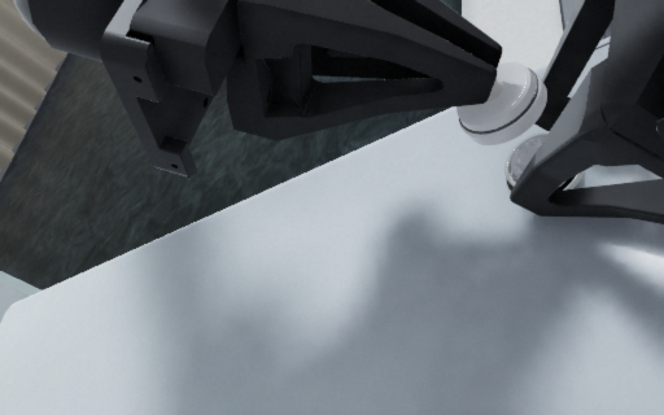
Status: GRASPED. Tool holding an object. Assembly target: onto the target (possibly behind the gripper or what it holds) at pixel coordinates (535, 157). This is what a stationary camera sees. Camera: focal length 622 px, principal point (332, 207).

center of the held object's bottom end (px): (505, 110)
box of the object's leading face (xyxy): [465, 76, 547, 146]
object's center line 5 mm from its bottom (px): (498, 101)
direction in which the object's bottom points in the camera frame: [0.61, 0.53, 0.59]
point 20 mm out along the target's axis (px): (510, 125)
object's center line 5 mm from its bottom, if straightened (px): (498, 101)
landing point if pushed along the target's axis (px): (538, 153)
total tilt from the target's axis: 2°
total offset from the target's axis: 2.0 mm
